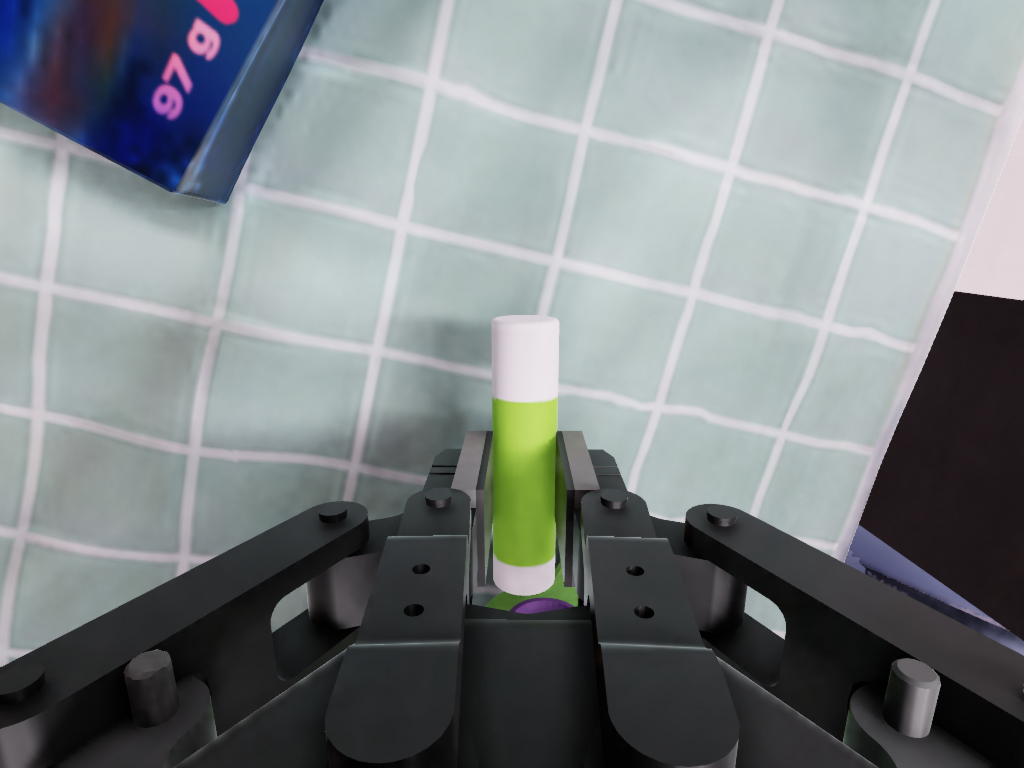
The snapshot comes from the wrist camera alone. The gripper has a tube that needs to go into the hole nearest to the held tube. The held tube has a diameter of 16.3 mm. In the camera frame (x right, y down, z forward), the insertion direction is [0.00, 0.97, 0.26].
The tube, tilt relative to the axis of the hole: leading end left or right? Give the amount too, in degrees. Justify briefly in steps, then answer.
Leading end at (523, 580)
50 mm back along its center line: (524, 397)
If it were straight, that would be at (525, 399)
The difference has a component of 0.4 px left
At about 4.05 px/mm, that's 0.4 / 4.05 = 0.1 mm
Its rear end leans asin(0.1 / 50) = 0° that way
Answer: 0 degrees

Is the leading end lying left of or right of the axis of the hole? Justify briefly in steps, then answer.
Leading end at (523, 580), hole at (545, 620)
Gap along the axis ≈ 7.3 mm
Pushed straight in, it lands at (523, 604)
Its miss has a component of 21.7 px left
Scale that way ≈ 3.79 px/mm
Offset = 21.7 / 3.79 = 5.7 mm
Answer: Left

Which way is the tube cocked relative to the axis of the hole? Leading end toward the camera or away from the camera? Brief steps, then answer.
Leading end at (523, 580)
50 mm back along its center line: (524, 397)
If it were straight, that would be at (525, 399)
The difference has a component of 2.0 px away from the camera
At about 1.14 px/mm, that's 2.0 / 1.14 = 1.8 mm
Its rear end leans asin(1.8 / 50) = 2° that way, so its leading end points toward the camera
Answer: Toward

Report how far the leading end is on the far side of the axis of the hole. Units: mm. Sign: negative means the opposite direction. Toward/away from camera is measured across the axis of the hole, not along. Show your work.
Leading end at (523, 580), hole at (545, 620)
Gap along the axis ≈ 7.3 mm
Pushed straight in, it lands at (523, 604)
Its miss has a component of 16.0 px away from the camera
Scale that way ≈ 2.32 px/mm
Offset = 16.0 / 2.32 = 6.9 mm
Answer: 6.9

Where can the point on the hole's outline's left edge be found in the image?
(511, 619)

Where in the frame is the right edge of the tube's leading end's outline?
(554, 580)

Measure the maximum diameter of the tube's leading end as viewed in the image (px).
61

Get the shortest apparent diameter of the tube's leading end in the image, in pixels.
32

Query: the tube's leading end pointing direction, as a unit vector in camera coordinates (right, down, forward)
[0.00, 0.97, 0.22]

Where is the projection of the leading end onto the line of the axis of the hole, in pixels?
(545, 595)
